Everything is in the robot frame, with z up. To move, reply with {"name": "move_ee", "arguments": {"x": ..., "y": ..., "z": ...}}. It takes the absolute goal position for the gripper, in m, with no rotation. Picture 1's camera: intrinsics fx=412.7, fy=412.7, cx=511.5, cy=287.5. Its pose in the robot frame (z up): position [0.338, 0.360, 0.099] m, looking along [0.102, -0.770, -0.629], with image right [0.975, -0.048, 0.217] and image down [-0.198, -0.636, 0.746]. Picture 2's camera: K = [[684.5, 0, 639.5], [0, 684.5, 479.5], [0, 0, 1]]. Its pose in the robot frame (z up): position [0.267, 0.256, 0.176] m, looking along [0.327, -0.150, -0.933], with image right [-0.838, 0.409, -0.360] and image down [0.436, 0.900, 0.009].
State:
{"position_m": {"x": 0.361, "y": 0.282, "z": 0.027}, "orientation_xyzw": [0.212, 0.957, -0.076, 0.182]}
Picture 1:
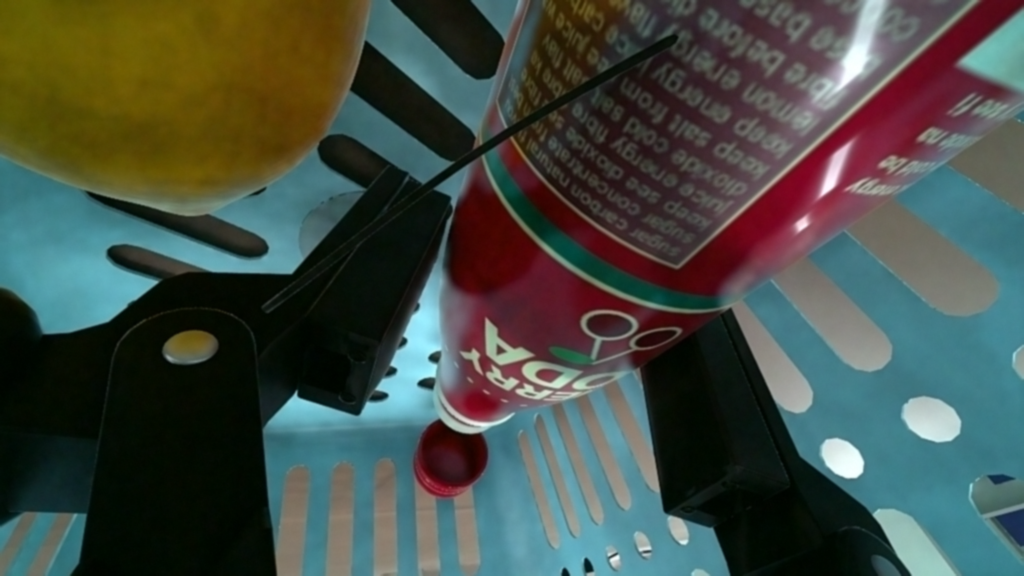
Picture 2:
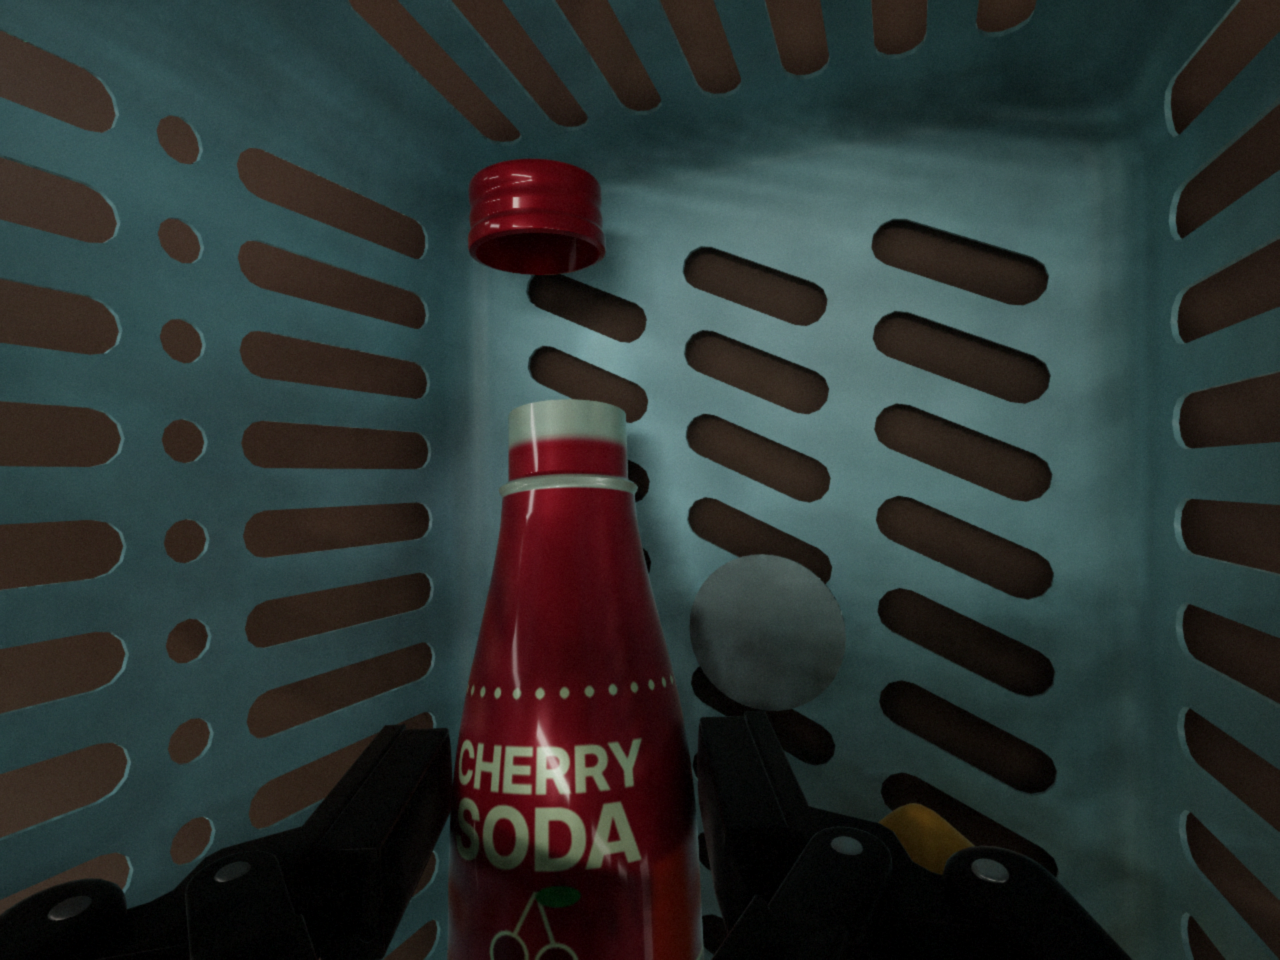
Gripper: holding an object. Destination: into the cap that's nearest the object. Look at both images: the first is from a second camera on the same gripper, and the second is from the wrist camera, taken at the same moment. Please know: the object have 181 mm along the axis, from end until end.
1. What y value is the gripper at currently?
0.282
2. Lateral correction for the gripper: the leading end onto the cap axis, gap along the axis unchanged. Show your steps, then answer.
Now at {"x": 0.361, "y": 0.282, "z": 0.027}
Move by {"x": 0.003, "y": -0.001, "z": 0.006}
x: 0.361 + 0.003 = 0.364
y: 0.282 - 0.001 = 0.281
z: 0.027 + 0.006 = 0.033
=> {"name": "move_ee", "arguments": {"x": 0.364, "y": 0.281, "z": 0.033}}
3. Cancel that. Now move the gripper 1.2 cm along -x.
{"name": "move_ee", "arguments": {"x": 0.349, "y": 0.282, "z": 0.027}}
